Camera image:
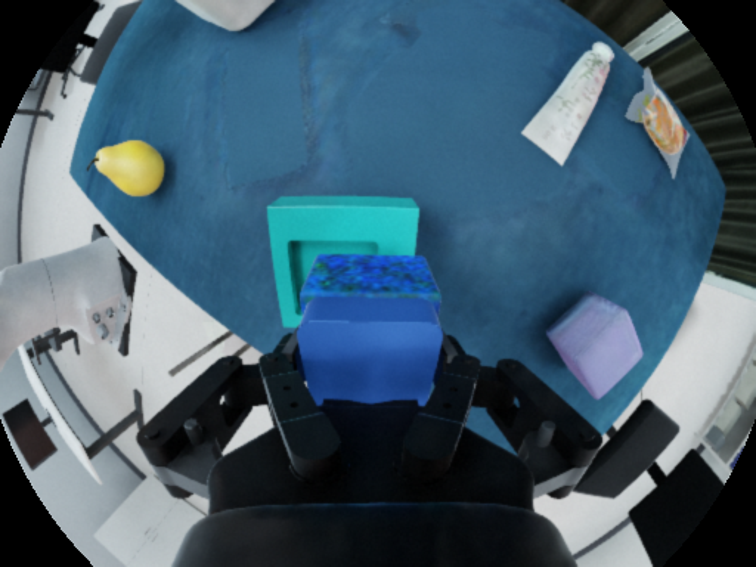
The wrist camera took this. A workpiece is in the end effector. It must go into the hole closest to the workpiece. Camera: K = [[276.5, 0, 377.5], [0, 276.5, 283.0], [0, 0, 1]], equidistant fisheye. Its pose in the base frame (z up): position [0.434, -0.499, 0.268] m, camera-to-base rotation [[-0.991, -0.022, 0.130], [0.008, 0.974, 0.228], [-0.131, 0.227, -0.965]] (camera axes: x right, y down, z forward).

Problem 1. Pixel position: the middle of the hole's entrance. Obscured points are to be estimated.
(333,281)
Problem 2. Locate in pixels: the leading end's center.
(369,302)
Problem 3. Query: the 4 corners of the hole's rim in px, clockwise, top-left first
(286,240), (378,241), (374,317), (295,315)
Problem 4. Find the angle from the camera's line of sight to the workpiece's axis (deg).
32.6°
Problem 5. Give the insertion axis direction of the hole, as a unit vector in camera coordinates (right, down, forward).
[-0.03, -0.49, 0.87]
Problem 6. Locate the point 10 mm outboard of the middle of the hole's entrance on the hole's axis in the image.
(331,288)
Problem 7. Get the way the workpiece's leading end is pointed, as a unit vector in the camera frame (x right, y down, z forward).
[-0.02, -0.48, 0.88]
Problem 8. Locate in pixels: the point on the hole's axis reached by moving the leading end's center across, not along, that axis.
(327,308)
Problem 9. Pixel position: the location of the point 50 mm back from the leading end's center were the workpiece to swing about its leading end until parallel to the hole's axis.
(371,359)
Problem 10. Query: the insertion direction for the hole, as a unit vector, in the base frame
[0.16, -0.28, -0.95]
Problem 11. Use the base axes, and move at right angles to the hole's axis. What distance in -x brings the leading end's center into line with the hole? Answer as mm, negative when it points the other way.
-27.2
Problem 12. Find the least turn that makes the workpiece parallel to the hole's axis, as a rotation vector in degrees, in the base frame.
[-1, -1, 0]
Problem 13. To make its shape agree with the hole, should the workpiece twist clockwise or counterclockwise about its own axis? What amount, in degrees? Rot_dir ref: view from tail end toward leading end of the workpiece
clockwise, 0.8°
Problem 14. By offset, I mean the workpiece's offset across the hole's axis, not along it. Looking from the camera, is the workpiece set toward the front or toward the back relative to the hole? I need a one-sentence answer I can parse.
It is set toward the front.
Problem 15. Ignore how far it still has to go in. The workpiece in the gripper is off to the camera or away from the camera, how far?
To the camera, 8.4 mm.
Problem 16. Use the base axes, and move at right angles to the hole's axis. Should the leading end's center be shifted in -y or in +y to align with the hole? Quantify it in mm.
+y, 4.4 mm
